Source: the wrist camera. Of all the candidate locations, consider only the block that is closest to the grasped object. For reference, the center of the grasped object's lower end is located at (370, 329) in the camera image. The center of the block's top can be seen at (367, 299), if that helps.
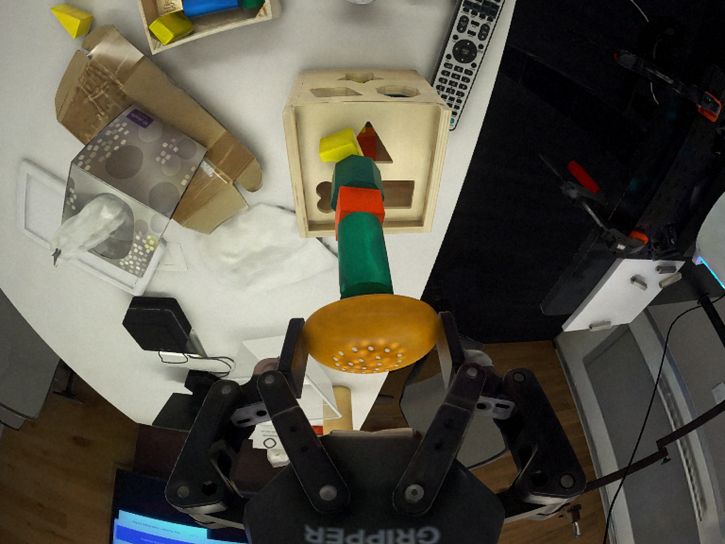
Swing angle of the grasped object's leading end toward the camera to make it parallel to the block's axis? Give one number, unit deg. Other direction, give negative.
-5

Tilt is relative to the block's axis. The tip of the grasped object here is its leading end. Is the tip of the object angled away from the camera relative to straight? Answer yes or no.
no

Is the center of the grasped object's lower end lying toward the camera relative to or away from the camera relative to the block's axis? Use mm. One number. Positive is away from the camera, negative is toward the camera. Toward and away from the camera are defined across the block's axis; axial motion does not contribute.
-0.1

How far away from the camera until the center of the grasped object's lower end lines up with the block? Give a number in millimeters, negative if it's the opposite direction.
+0.1

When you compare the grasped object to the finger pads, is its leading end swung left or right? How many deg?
left, 4°

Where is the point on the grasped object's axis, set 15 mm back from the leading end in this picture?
(373, 355)

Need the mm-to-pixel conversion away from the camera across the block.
1.1

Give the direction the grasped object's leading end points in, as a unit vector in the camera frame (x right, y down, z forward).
[-0.07, -0.80, 0.60]

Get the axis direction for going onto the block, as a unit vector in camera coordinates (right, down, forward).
[-0.07, -0.74, 0.66]

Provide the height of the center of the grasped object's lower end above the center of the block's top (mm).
20.2 mm

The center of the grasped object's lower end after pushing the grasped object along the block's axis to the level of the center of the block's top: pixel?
(367, 299)

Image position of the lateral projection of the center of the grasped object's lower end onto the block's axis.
(370, 329)

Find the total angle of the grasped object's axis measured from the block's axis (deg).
5°
